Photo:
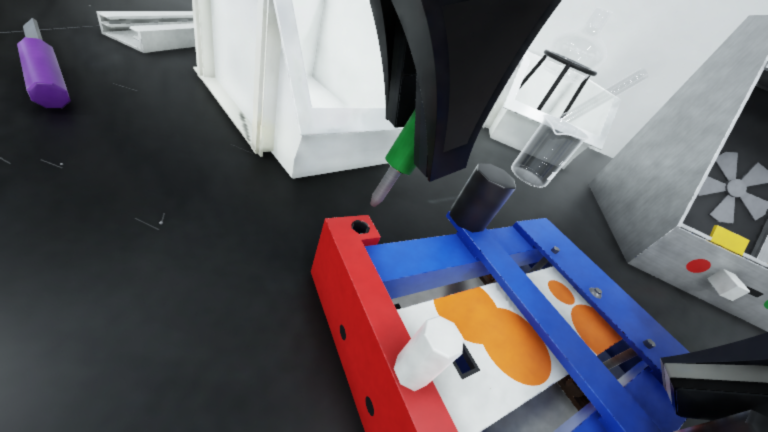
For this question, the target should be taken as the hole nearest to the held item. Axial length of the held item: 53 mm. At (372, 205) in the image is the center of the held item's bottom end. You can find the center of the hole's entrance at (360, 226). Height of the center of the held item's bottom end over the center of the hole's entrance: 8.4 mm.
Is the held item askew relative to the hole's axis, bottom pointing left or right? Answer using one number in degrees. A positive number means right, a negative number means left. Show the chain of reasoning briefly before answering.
Bottom at (372, 205)
30 mm back along its center line: (405, 155)
If it were straight, that would be at (392, 154)
The difference has a component of 12.3 px right
At about 2.24 px/mm, that's 12.3 / 2.24 = 5.5 mm
Its rear end leans asin(5.5 / 30) = 11° that way, so its bottom points left
Answer: -11

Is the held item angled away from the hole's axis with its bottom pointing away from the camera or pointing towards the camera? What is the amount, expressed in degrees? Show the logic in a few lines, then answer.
If it were straight, the held item would be seen about 53° from end-on
It's seen about 64° from end-on
Its rear end leans 64 - 53 = 11° away from the camera, so its bottom points towards the camera
Answer: 11° towards

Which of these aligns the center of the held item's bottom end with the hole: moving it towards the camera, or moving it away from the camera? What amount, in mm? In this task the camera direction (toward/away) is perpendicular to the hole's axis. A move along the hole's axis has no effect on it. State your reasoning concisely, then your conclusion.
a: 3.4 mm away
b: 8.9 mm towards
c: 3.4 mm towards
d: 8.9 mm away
Bottom at (372, 205), hole at (360, 226)
Gap along the axis ≈ 8.4 mm
Pushed straight in, it lands at (367, 217)
Its miss has a component of 11.5 px away from the camera
Scale that way ≈ 1.29 px/mm
Offset = 11.5 / 1.29 = 8.9 mm
Answer: b
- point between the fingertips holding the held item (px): (421, 142)
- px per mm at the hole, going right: 2.0
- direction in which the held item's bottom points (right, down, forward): [-0.51, 0.73, 0.45]
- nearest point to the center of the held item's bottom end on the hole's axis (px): (365, 214)
